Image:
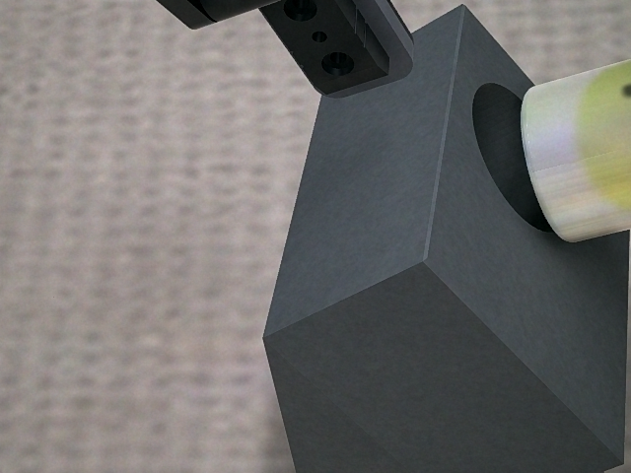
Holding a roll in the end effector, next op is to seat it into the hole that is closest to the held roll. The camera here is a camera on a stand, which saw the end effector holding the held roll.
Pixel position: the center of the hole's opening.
[521, 156]
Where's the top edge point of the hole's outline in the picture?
[484, 83]
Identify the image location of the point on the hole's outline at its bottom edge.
[558, 230]
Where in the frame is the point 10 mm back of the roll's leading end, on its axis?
[587, 155]
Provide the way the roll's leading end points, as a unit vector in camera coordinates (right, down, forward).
[-0.89, 0.23, 0.40]
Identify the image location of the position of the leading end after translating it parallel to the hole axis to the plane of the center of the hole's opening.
[532, 173]
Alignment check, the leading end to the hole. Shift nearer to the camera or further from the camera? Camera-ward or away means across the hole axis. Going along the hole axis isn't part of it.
nearer
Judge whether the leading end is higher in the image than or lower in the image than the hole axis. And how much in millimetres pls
4.7 mm lower
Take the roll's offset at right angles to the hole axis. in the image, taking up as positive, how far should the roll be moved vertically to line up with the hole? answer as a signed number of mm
+4.7 mm
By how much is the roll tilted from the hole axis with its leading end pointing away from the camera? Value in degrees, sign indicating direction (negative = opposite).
-8.0
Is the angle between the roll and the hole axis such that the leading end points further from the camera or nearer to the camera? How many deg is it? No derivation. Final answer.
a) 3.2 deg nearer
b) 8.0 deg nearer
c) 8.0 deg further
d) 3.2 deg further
b
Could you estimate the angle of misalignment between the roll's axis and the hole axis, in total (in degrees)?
13.9
